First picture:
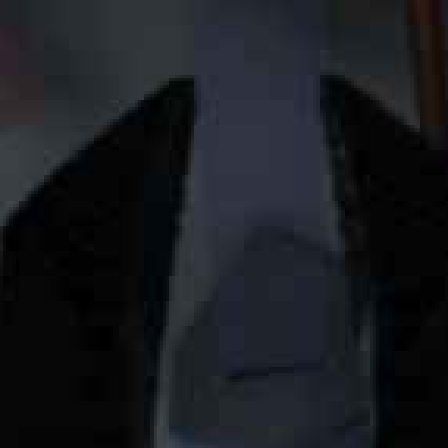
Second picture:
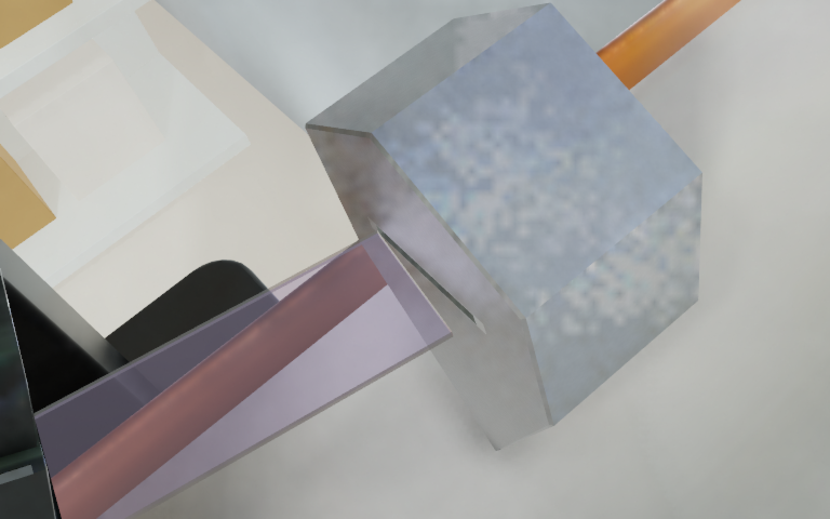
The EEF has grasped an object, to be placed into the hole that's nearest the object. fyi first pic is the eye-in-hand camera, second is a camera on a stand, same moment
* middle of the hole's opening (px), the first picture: (274, 370)
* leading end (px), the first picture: (271, 365)
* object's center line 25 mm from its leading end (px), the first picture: (268, 301)
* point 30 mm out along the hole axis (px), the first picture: (254, 290)
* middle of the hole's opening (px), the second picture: (423, 272)
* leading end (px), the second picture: (413, 280)
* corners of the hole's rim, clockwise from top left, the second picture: (375, 224), (473, 315), (476, 324), (380, 234)
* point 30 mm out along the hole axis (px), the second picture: (291, 375)
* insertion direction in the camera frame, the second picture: [0.77, -0.60, 0.21]
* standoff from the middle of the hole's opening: 2.6 mm
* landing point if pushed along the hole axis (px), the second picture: (424, 272)
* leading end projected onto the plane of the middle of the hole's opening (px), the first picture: (272, 371)

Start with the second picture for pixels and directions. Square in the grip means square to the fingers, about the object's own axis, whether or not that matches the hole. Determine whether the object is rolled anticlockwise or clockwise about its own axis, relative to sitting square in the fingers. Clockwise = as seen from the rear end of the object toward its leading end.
anticlockwise

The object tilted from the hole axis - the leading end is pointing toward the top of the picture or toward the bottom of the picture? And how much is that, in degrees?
9° down

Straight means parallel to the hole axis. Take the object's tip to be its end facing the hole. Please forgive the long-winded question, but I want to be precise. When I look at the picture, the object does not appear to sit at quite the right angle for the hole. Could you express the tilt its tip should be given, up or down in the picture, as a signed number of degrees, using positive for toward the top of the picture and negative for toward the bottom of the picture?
+9°

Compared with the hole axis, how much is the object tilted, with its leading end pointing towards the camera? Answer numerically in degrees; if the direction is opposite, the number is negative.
1
